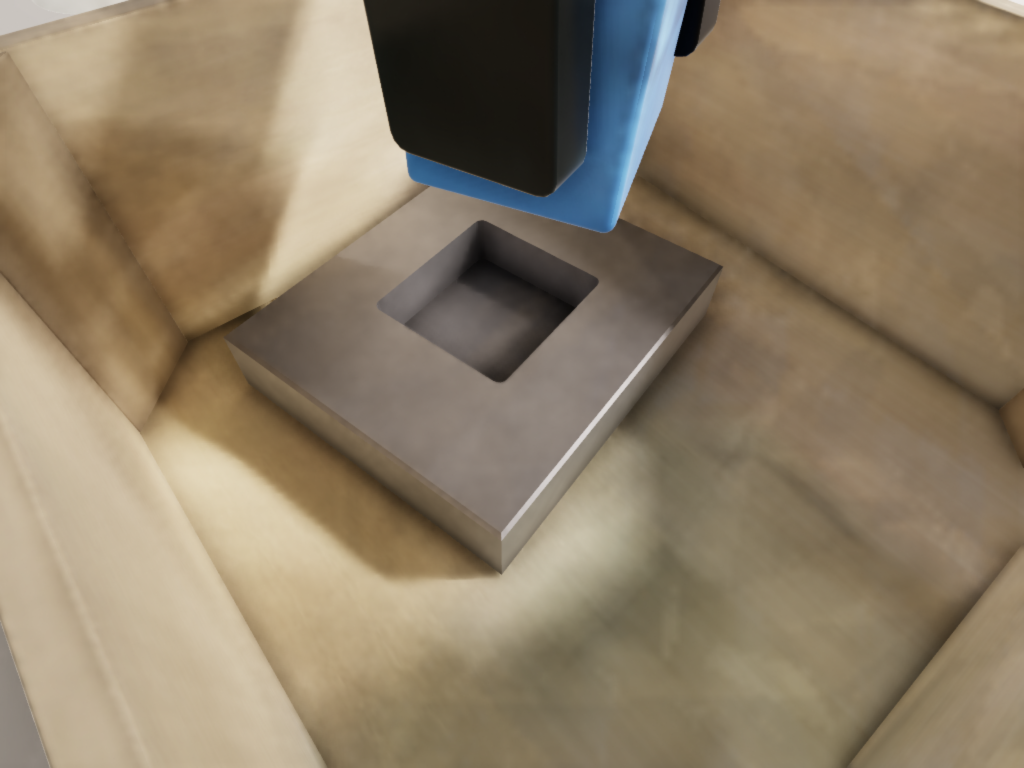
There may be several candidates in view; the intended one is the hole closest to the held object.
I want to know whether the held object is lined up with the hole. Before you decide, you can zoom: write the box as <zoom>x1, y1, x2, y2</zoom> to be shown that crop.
<zoom>290, 0, 820, 530</zoom>
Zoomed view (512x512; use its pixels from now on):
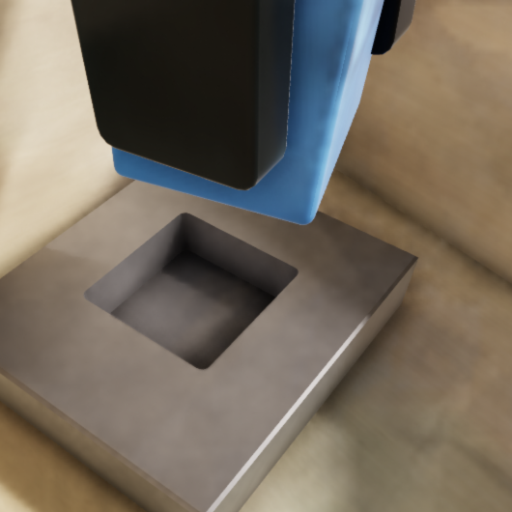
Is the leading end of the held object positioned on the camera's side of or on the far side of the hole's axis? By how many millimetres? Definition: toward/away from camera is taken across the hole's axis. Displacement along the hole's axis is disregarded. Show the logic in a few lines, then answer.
Bottom at (243, 140), hole at (192, 282)
Gap along the axis ≈ 30.6 mm
Pushed straight in, it lands at (234, 289)
Its miss has a component of 5.9 px towards the camera
Scale that way ≈ 3.9 px/mm
Offset = 5.9 / 3.9 = 1.5 mm
Answer: camera's side, 1.5 mm
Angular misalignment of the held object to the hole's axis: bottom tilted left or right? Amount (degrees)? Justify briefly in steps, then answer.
Bottom at (243, 140)
10 mm back along its center line: (248, 73)
If it were straight, that would be at (246, 71)
The difference has a component of 1.8 px right
At about 7.67 px/mm, that's 1.8 / 7.67 = 0.2 mm
Its tail end leans asin(0.2 / 10) = 1° that way, so its bottom points left
Answer: left, 1°
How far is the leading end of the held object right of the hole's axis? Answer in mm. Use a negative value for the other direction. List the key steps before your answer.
Bottom at (243, 140), hole at (192, 282)
Gap along the axis ≈ 30.6 mm
Pushed straight in, it lands at (234, 289)
Its miss has a component of 42.2 px right
Scale that way ≈ 5.41 px/mm
Offset = 42.2 / 5.41 = 7.8 mm
Answer: +7.8
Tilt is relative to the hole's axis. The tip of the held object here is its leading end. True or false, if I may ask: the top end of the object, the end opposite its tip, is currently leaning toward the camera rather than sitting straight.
True
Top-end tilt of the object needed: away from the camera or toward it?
The top end needs tilting 3° away from the camera.
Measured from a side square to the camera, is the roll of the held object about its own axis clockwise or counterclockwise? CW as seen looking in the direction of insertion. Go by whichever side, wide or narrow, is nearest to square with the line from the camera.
clockwise
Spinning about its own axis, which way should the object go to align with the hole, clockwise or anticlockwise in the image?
It should go clockwise.
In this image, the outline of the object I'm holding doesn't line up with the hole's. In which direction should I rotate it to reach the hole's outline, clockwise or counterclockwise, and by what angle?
Clockwise, 17°.
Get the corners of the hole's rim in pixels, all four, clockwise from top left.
(79, 295), (184, 210), (301, 270), (203, 372)
